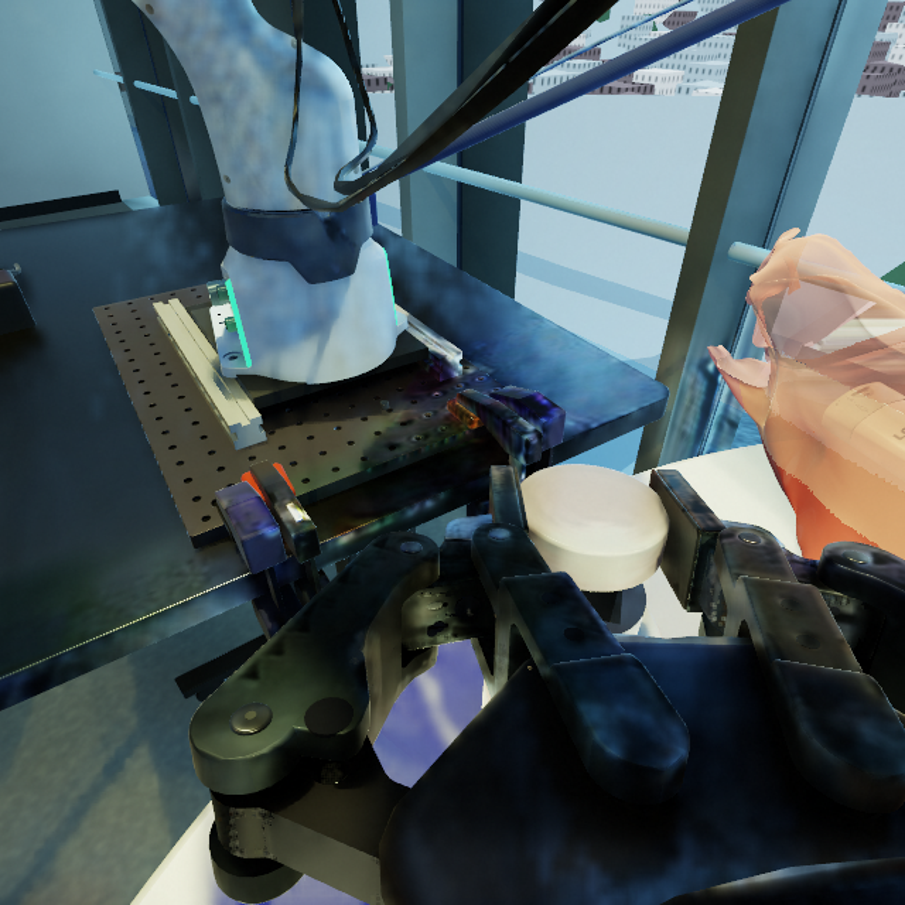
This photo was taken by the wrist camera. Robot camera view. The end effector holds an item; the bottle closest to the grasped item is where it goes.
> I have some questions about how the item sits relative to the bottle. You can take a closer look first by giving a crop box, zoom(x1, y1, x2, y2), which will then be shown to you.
zoom(400, 430, 710, 740)
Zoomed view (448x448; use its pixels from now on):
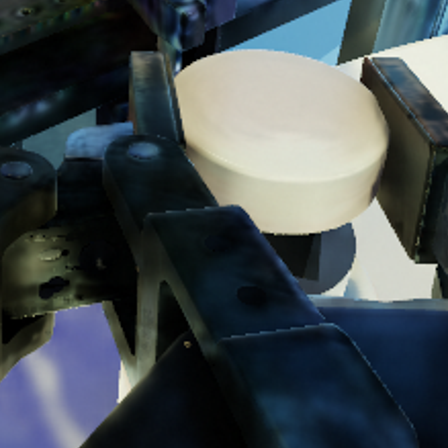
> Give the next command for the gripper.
Tilt the item's top 6 degrees to the near side, pivoting on its bottom. Move the item 3 mm right and 4 mm to the far side. Then slide it straight on.
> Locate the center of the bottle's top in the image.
(268, 228)
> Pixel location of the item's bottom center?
(267, 159)
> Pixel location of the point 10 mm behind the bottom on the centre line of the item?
(274, 116)
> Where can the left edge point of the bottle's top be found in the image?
(185, 207)
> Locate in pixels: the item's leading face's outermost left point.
(162, 137)
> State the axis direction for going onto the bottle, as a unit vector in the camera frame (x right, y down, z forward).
[-0.01, 0.79, 0.61]
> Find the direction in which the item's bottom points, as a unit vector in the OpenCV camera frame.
[-0.02, 0.86, 0.51]
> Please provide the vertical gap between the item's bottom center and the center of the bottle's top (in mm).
23
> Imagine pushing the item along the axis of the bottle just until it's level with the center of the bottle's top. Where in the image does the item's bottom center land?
(251, 238)
